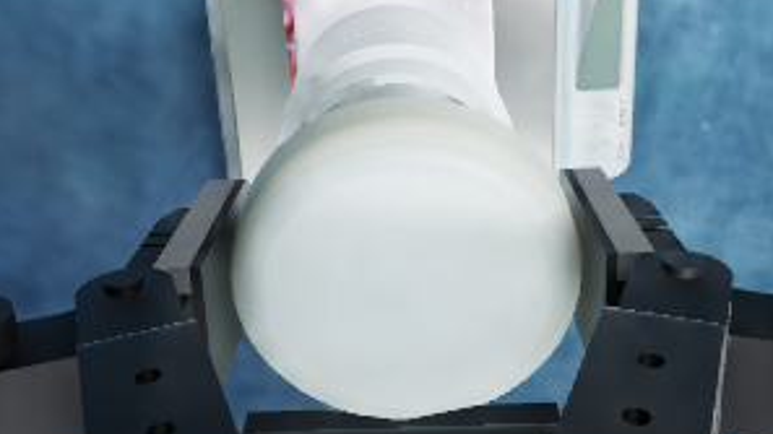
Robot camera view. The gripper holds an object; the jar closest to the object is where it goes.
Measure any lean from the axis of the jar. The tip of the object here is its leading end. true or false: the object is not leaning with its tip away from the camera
true
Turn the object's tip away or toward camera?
away
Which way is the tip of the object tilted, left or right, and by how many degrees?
Right, 2 degrees
